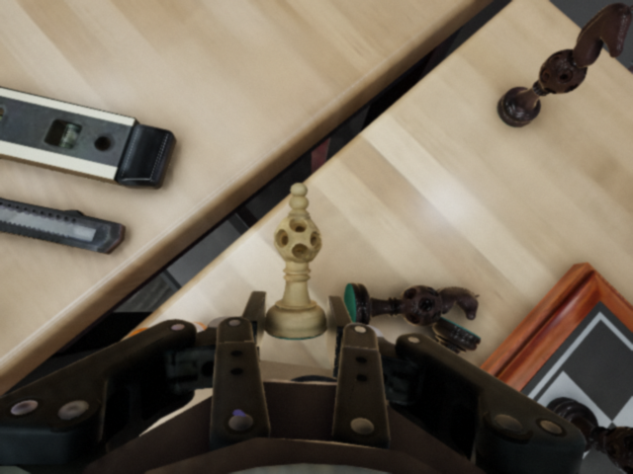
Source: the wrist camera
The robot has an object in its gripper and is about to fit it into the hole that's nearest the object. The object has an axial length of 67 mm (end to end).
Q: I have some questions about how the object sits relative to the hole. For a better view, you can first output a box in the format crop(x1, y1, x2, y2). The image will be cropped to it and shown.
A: crop(160, 110, 500, 450)
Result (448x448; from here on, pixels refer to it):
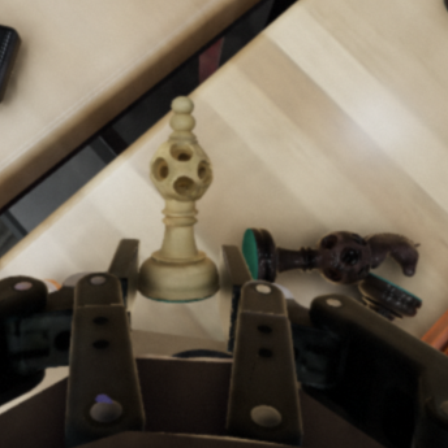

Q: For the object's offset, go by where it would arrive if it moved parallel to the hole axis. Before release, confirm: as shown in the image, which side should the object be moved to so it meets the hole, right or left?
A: Right

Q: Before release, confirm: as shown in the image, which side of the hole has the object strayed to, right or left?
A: Left

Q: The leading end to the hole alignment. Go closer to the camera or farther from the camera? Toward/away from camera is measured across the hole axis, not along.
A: Closer

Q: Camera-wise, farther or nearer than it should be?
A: Farther
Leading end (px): (178, 289)
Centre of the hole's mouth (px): (203, 369)
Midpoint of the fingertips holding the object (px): (179, 267)
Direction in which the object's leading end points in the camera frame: [-0.02, 1.00, 0.09]
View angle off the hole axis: 62°
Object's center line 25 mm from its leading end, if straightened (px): (179, 219)
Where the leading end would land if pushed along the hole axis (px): (177, 366)
